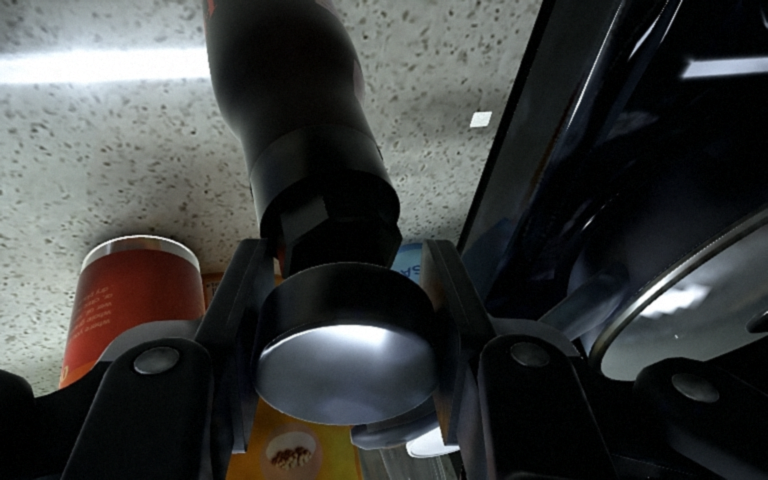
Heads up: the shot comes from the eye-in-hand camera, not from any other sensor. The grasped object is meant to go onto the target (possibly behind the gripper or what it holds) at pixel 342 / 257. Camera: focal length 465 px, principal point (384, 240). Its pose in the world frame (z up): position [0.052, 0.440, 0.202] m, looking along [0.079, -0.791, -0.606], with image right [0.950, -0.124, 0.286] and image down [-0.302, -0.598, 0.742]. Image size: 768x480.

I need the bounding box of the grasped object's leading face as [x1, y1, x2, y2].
[259, 259, 434, 370]
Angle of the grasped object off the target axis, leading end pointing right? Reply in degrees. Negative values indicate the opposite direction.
12
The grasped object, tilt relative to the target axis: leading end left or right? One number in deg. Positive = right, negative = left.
12
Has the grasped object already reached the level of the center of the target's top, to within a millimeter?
No
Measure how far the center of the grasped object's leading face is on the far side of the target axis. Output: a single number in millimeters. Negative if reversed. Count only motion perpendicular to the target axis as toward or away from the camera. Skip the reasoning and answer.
-3.1
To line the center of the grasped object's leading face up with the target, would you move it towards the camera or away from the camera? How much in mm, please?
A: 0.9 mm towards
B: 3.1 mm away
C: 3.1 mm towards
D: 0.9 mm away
B
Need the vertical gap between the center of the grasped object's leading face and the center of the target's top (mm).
17.1
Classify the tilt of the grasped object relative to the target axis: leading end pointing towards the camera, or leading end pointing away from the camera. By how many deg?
11° away
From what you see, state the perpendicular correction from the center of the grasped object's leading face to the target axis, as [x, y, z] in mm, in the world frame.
[2.4, -3.2, 0.0]
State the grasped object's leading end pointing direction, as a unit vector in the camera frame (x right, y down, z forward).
[-0.06, -0.66, 0.75]
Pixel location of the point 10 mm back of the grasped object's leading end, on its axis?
(348, 368)
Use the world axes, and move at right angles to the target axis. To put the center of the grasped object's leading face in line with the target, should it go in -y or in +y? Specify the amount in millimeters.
3.2 mm -y
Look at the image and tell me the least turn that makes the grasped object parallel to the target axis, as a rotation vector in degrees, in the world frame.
[11, 12, 0]
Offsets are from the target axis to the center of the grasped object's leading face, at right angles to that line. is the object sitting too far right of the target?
no
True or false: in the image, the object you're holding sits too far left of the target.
True
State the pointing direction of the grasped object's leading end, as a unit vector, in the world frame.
[0.20, -0.19, -0.96]
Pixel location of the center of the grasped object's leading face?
(348, 321)
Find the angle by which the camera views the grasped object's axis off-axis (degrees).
51
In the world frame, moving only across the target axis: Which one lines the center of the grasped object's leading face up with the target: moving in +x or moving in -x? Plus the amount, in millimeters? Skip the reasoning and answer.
2.4 mm +x
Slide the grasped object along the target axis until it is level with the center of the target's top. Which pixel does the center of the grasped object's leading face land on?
(328, 252)
